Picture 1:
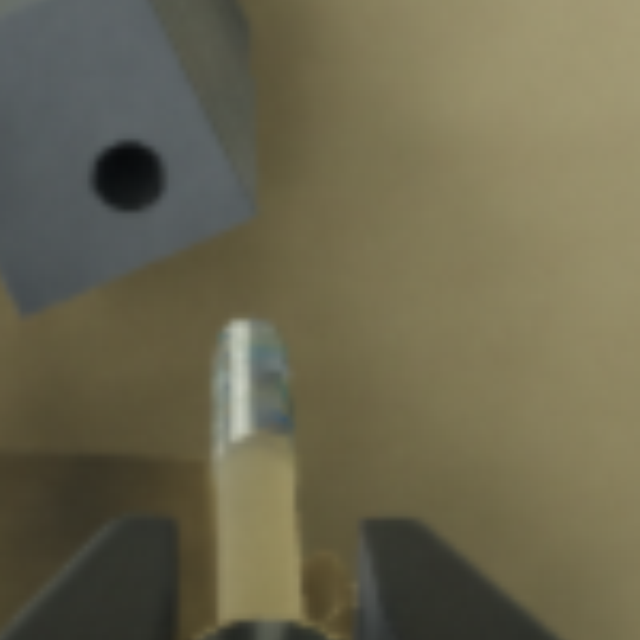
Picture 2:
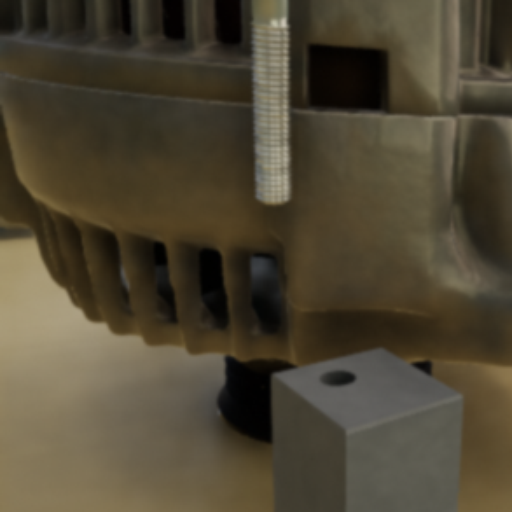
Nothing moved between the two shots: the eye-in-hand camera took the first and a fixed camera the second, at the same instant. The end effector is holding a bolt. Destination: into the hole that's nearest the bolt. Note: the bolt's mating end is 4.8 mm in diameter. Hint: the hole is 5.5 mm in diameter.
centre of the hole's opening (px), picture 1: (129, 177)
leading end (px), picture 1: (251, 350)
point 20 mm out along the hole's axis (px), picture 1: (122, 280)
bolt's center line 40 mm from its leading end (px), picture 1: (259, 573)
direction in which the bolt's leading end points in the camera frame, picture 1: [-0.01, -0.21, 0.98]
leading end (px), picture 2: (273, 201)
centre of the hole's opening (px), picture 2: (337, 378)
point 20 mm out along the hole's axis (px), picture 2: (337, 252)
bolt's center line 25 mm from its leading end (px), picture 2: (270, 17)
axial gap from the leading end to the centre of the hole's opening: 27 mm
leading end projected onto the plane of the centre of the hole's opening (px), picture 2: (277, 376)
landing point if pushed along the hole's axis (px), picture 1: (245, 202)

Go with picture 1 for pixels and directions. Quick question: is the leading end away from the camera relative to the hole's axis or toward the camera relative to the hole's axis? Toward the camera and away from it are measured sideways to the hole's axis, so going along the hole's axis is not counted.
away

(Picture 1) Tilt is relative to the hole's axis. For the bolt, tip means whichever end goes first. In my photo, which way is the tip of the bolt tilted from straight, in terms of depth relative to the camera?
Away from the camera

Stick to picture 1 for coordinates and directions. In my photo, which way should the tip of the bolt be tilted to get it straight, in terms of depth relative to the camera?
Toward the camera
